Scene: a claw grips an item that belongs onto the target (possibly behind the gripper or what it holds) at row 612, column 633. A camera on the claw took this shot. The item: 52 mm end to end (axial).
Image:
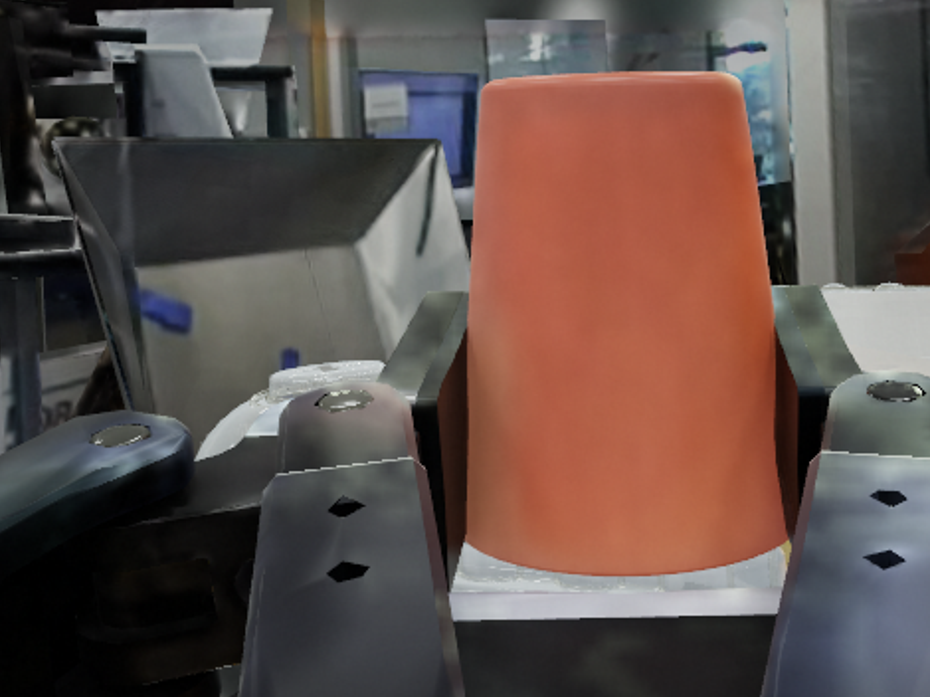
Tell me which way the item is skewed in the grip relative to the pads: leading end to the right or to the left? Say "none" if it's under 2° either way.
none
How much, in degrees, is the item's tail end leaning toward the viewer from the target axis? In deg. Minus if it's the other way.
+3
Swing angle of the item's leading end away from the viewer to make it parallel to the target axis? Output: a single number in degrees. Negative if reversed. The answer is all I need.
-3
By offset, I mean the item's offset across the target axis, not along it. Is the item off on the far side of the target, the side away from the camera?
Yes
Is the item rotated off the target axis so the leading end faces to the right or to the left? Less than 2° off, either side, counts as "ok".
ok
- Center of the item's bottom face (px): (628, 520)
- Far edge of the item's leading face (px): (626, 472)
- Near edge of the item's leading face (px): (631, 584)
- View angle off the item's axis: 72°
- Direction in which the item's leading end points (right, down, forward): [0.04, 1.00, 0.07]
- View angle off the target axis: 71°
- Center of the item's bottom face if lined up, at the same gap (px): (629, 525)
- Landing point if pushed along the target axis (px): (632, 606)
